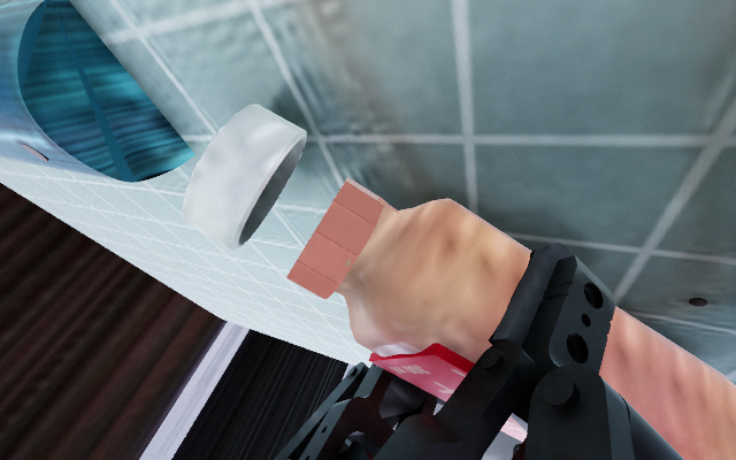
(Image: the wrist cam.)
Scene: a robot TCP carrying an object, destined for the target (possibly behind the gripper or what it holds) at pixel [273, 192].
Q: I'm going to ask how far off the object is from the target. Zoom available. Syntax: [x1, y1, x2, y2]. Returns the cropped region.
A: [110, 0, 460, 350]
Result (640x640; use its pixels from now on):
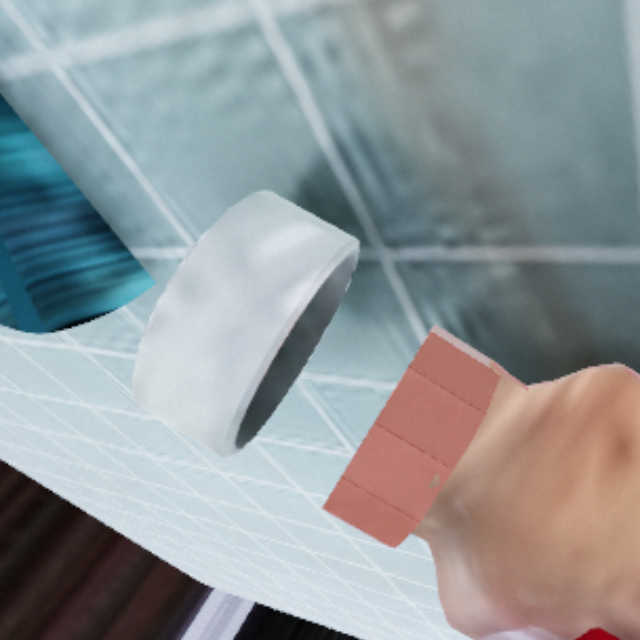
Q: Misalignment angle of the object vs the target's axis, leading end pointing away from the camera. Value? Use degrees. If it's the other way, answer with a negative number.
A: 1
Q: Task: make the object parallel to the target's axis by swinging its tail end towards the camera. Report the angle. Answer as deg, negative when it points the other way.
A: -1
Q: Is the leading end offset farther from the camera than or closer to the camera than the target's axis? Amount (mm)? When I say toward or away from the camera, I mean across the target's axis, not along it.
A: Hard to tell from this view: probably between 6.0 mm closer and 6.0 mm farther. I'd look again from closer, or from another side.
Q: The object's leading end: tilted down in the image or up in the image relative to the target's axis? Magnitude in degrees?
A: 1° up
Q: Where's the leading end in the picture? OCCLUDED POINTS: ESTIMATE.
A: (377, 415)
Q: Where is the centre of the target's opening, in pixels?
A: (298, 351)
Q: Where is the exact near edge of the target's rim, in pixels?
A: (282, 340)
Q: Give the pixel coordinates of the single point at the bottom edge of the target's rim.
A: (238, 449)
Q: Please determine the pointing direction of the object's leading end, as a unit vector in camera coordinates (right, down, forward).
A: [-0.84, -0.51, -0.15]
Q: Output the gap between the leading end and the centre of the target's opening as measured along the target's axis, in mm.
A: 16.6
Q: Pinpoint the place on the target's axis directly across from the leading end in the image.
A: (384, 402)
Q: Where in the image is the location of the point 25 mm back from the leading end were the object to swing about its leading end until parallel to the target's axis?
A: (502, 487)
